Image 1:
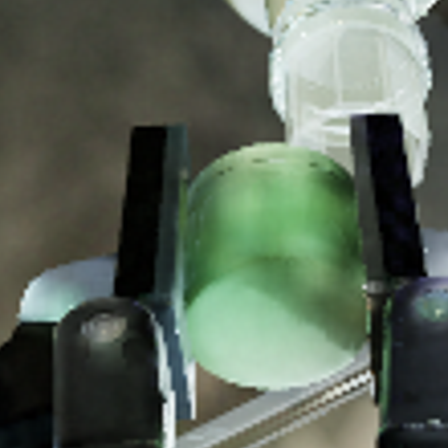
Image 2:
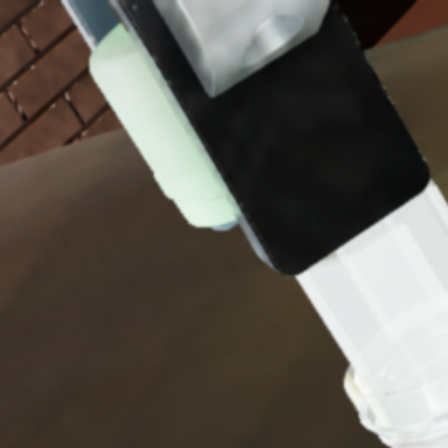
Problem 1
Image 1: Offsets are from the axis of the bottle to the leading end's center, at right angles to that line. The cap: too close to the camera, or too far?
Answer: Too far
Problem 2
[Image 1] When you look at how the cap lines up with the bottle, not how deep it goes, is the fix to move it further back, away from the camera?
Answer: No
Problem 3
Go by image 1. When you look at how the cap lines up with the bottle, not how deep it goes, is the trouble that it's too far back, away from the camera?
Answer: Yes
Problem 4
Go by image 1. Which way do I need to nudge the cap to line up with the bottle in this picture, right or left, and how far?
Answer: Right, 12.2 mm
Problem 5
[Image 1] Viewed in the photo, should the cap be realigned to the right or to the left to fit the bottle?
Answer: Right
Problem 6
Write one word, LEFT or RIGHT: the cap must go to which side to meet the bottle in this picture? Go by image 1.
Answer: RIGHT
